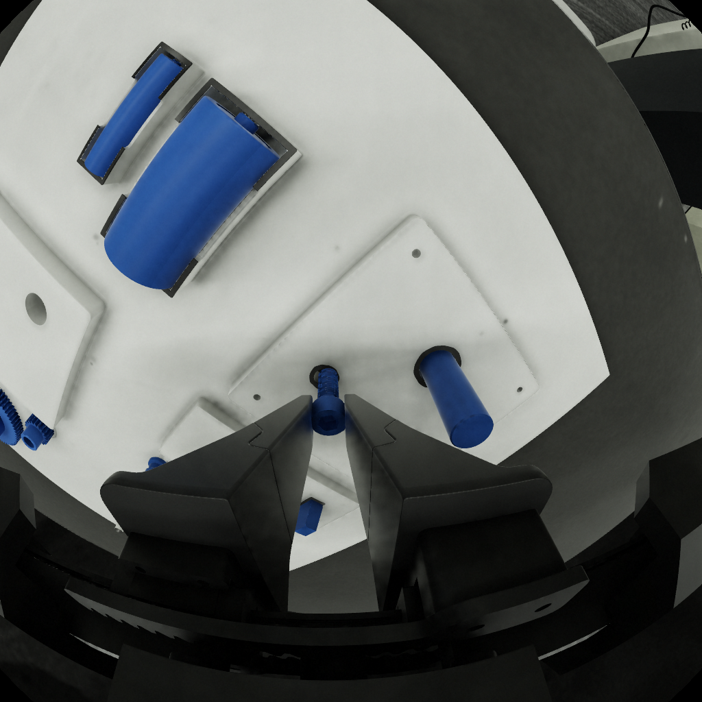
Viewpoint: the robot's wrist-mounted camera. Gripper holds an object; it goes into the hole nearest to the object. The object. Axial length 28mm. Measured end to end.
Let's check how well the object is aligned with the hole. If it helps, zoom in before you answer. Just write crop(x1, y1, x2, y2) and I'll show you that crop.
crop(270, 350, 370, 450)
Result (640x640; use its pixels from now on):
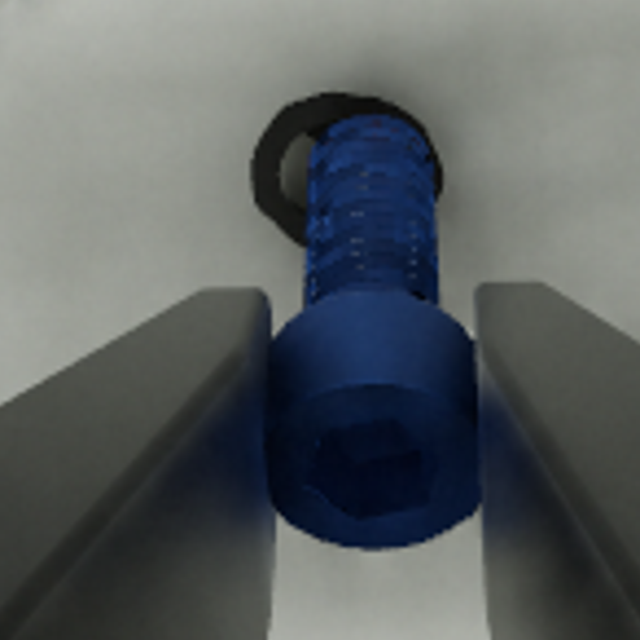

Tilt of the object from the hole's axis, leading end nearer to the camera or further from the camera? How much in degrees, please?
Nearer, 1°

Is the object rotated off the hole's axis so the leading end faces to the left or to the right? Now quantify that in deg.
0°

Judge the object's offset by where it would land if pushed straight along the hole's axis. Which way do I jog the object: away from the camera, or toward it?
away

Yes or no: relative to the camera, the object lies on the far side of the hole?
No

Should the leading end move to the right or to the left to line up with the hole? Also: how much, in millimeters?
Left, 1.6 mm
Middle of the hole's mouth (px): (346, 175)
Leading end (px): (370, 166)
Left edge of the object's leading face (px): (307, 166)
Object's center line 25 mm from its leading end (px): (373, 431)
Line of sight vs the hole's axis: 35°
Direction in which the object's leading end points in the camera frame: [-0.06, -0.52, 0.85]
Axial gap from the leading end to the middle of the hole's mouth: 2.0 mm
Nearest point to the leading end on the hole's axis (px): (346, 192)
